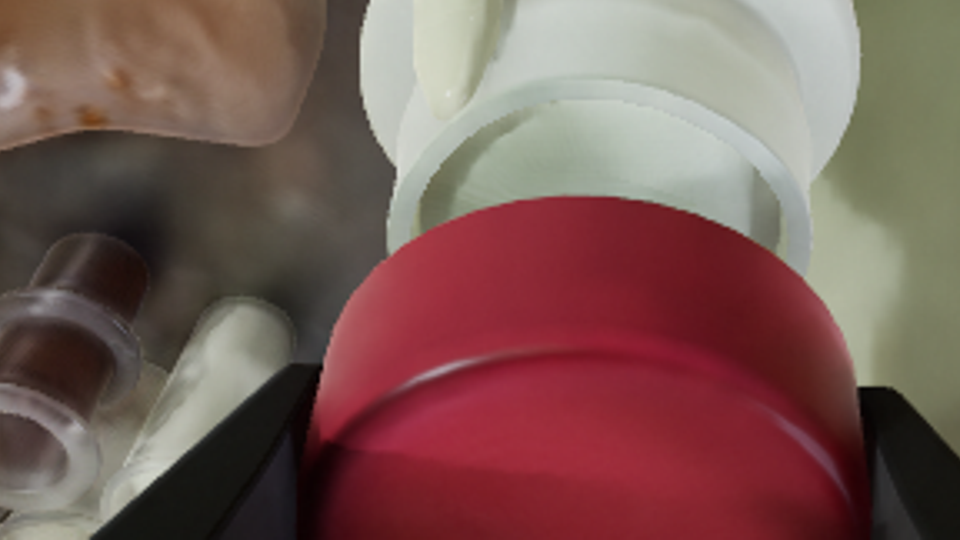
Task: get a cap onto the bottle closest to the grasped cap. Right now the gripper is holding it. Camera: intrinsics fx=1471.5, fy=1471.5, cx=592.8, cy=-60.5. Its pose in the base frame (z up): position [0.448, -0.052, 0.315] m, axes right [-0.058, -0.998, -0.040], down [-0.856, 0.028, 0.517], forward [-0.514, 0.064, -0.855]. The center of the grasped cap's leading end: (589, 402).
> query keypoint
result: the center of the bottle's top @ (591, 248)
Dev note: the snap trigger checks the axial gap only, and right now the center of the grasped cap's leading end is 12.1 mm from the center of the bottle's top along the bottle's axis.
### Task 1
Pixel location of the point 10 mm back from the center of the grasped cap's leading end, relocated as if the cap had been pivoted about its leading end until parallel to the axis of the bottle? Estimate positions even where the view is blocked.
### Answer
(582, 520)
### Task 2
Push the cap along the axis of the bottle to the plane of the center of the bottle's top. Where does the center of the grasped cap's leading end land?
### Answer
(595, 282)
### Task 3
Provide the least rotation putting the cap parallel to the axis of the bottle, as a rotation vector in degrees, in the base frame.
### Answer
[0, -2, 0]
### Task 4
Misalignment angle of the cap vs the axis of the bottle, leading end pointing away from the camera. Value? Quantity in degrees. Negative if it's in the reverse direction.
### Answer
2
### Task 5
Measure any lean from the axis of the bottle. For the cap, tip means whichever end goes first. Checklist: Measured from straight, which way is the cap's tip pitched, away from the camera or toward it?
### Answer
The tip is pitched 2° away from the camera.
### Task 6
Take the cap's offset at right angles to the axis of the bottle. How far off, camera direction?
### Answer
3.5 mm too far from the camera.
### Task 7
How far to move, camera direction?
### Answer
3.5 mm toward the camera.
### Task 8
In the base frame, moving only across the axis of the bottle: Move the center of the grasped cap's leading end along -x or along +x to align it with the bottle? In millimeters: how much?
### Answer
3.6 mm +x
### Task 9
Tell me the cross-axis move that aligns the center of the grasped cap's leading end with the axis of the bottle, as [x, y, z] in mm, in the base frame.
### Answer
[3.6, 0.1, 0.0]
